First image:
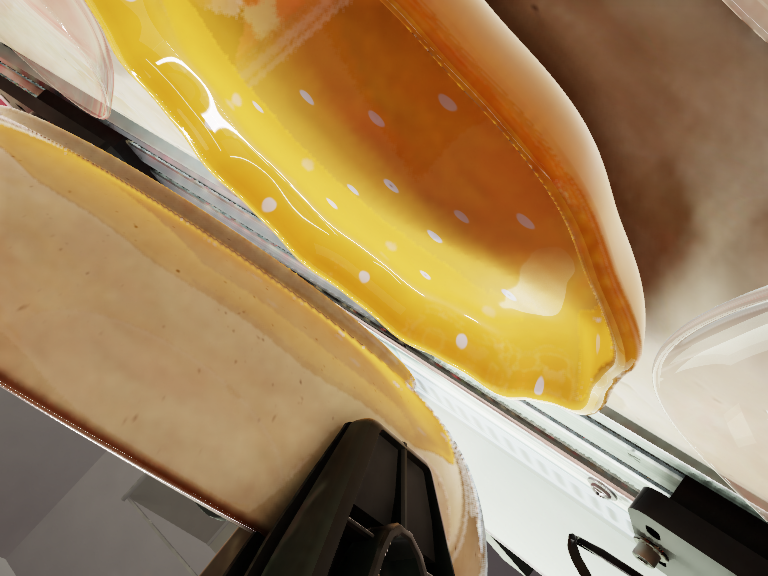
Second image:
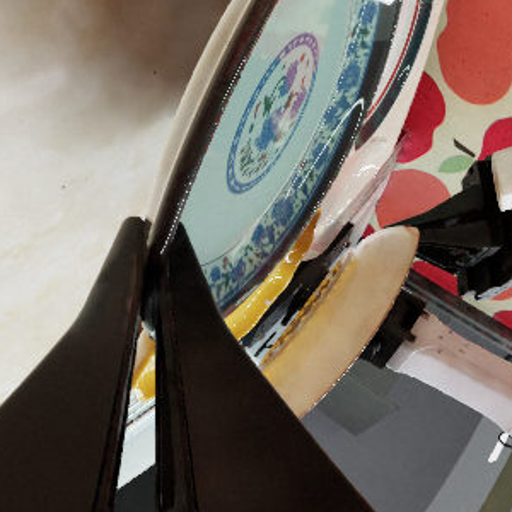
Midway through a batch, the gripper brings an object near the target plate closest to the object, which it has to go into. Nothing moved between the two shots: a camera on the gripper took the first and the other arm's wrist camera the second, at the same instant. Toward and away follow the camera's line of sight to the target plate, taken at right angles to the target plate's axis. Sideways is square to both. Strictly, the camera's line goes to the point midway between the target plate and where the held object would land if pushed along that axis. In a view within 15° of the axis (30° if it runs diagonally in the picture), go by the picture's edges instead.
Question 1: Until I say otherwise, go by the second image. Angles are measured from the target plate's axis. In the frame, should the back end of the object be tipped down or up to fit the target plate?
down
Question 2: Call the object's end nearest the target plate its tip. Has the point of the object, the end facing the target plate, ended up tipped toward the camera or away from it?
Toward the camera
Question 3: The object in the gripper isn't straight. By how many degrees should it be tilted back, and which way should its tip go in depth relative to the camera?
9°, tip away from the camera
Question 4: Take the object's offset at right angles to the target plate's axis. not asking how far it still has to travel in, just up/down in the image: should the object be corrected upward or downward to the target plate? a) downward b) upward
a
